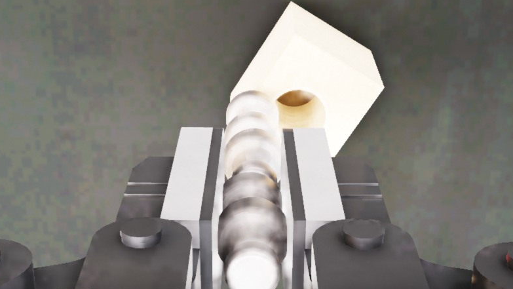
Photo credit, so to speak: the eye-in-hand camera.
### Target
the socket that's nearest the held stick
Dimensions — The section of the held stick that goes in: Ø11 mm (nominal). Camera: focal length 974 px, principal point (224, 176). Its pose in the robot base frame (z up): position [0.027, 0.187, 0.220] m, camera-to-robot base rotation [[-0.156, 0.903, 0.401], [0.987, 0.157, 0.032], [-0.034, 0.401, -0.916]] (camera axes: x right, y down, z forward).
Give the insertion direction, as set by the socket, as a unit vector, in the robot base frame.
[0.00, 0.00, -1.00]
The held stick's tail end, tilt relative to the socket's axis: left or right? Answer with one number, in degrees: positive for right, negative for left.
1
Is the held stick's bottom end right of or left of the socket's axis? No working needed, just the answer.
left
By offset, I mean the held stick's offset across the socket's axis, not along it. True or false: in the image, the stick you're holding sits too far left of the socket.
True
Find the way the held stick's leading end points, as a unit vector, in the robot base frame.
[0.07, 0.01, -1.00]
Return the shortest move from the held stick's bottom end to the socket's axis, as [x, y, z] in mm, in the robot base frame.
[-1.1, 9.5, 0.0]
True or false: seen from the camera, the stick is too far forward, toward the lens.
True
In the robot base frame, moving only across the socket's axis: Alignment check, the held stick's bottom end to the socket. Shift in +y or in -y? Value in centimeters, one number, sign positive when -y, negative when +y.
-0.95
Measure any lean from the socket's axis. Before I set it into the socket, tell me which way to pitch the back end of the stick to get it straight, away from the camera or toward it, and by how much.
Away from the camera by 4°
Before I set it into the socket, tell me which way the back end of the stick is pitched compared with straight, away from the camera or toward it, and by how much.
Toward the camera by 4°
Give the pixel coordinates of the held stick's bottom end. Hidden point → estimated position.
(252, 115)
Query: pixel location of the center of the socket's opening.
(297, 116)
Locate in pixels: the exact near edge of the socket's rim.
(296, 89)
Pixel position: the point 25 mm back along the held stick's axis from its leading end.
(252, 152)
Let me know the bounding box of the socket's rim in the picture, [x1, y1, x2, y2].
[269, 89, 325, 142]
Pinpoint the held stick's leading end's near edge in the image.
(251, 89)
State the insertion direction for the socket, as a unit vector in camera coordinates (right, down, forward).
[0.03, -0.40, 0.92]
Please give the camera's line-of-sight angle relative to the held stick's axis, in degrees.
16
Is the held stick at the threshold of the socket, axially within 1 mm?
yes
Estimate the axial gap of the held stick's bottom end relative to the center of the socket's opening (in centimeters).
0.04
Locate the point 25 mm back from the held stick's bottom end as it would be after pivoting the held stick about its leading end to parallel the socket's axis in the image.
(251, 161)
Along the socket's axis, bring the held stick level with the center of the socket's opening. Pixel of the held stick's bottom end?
(252, 114)
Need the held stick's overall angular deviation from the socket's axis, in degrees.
4
